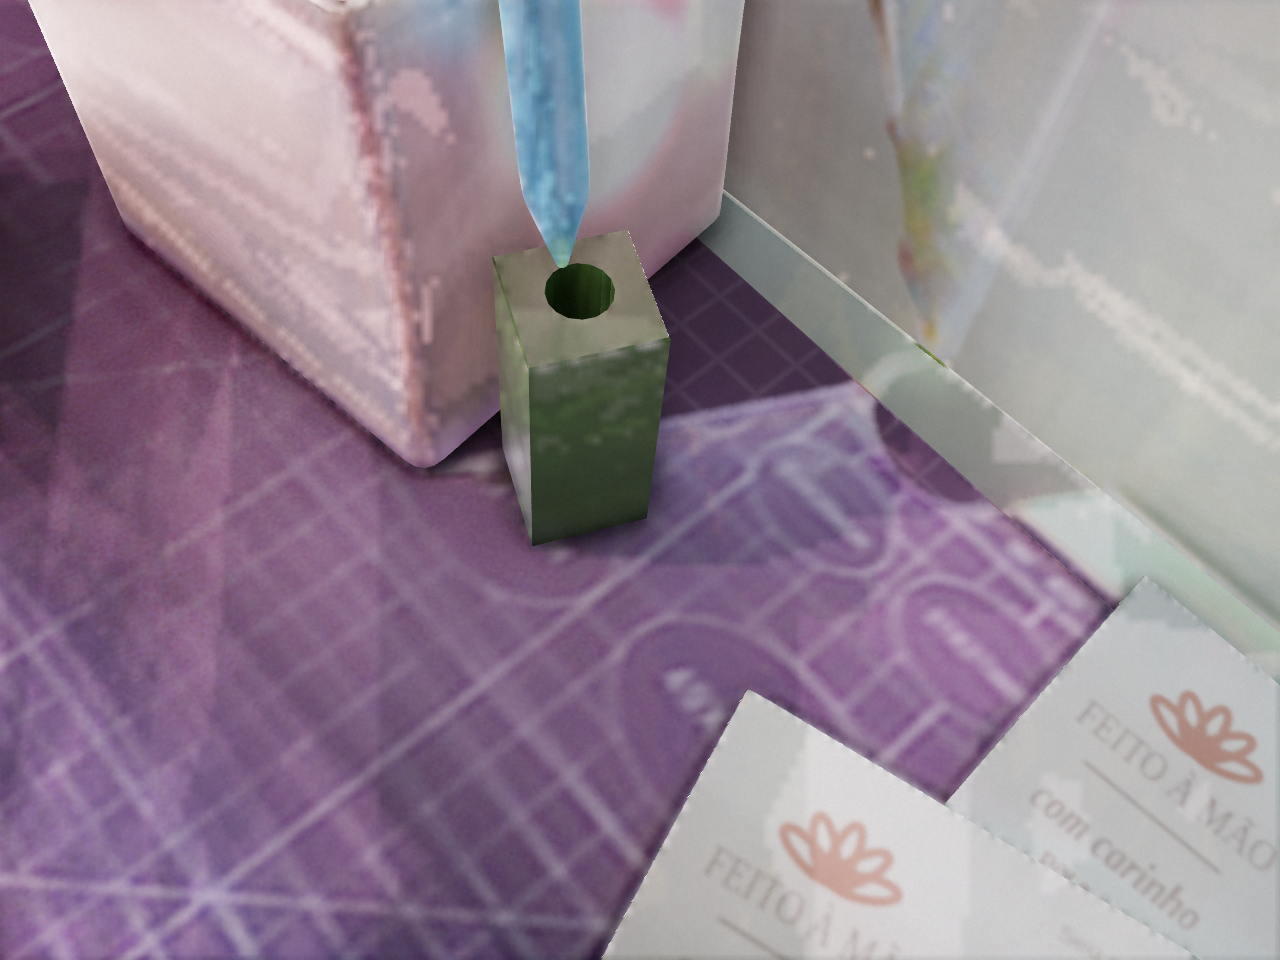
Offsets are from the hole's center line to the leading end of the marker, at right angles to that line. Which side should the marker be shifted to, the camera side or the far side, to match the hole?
The camera side, 1 mm.
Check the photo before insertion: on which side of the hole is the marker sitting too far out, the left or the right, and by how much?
The left, 3 mm
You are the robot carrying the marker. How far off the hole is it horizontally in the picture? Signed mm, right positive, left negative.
-3 mm
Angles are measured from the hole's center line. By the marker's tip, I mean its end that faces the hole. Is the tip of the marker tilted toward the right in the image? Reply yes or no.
yes
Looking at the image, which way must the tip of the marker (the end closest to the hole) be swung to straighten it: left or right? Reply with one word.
left
